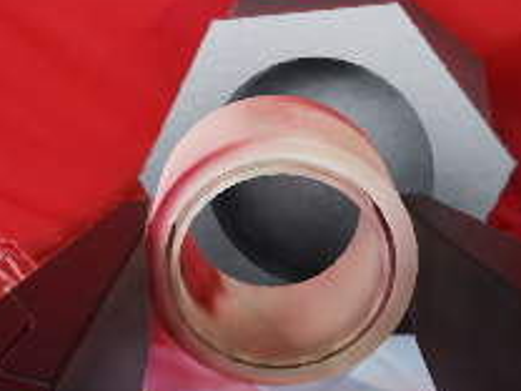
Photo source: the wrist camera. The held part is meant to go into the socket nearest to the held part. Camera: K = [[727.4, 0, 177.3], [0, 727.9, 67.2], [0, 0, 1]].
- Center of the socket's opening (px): (315, 171)
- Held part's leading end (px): (272, 206)
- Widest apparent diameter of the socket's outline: 234 px
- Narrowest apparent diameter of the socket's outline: 225 px
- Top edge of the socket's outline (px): (315, 56)
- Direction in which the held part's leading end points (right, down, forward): [0.07, -0.27, 0.96]
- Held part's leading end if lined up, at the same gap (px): (312, 178)
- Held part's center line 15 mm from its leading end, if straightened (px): (260, 226)
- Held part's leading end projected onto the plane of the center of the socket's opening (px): (278, 198)
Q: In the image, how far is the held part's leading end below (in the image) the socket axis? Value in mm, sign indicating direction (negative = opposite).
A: 4.7
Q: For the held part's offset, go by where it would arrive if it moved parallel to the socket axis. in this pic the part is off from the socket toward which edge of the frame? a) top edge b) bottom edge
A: b
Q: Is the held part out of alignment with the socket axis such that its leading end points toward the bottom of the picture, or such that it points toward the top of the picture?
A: Up
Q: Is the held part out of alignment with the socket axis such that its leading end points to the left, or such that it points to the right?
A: Left
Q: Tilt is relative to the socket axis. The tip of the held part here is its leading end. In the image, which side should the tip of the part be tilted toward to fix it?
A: Right
